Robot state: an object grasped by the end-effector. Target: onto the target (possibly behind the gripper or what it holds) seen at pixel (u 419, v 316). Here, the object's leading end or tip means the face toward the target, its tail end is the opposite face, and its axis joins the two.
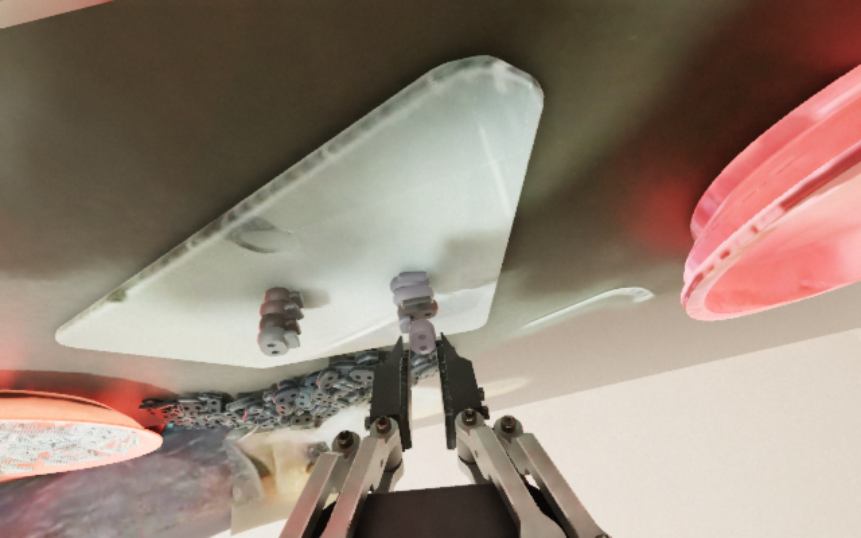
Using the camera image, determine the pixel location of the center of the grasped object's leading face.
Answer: [421, 331]

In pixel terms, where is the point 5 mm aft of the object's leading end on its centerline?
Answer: [422, 339]

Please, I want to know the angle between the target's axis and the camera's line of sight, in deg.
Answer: 65

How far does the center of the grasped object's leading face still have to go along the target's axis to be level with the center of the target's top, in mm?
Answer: 8.8 mm

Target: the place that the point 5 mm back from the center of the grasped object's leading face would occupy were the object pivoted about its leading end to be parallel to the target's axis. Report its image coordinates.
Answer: [423, 340]

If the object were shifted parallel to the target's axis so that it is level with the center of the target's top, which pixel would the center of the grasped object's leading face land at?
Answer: [418, 316]

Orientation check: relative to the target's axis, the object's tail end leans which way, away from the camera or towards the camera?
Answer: towards

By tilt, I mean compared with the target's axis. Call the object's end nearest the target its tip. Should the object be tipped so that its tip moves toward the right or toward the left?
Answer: Its tip should move toward the left.

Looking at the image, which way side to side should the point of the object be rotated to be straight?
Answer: Left
